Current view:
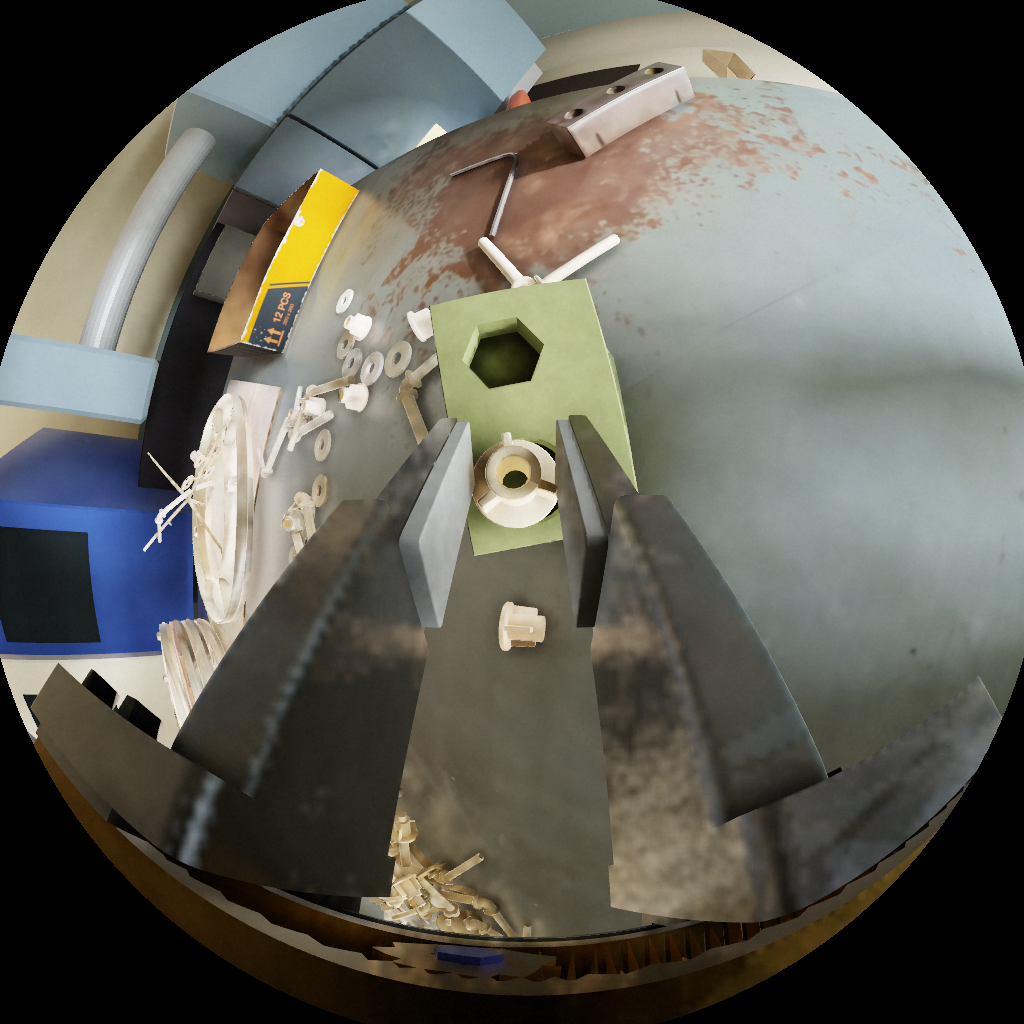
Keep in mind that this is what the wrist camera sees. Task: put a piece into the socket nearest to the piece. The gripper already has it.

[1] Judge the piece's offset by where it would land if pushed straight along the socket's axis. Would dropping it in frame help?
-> No
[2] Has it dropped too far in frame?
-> Yes
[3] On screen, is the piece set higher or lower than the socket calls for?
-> lower
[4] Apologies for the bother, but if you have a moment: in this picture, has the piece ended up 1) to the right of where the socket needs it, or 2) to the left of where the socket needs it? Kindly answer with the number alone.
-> 2
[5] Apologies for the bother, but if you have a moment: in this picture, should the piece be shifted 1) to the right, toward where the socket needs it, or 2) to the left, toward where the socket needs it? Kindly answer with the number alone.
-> 1
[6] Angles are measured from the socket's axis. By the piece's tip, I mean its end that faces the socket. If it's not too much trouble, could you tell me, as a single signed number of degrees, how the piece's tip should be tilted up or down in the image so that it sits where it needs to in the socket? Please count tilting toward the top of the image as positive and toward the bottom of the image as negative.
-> +7.6°
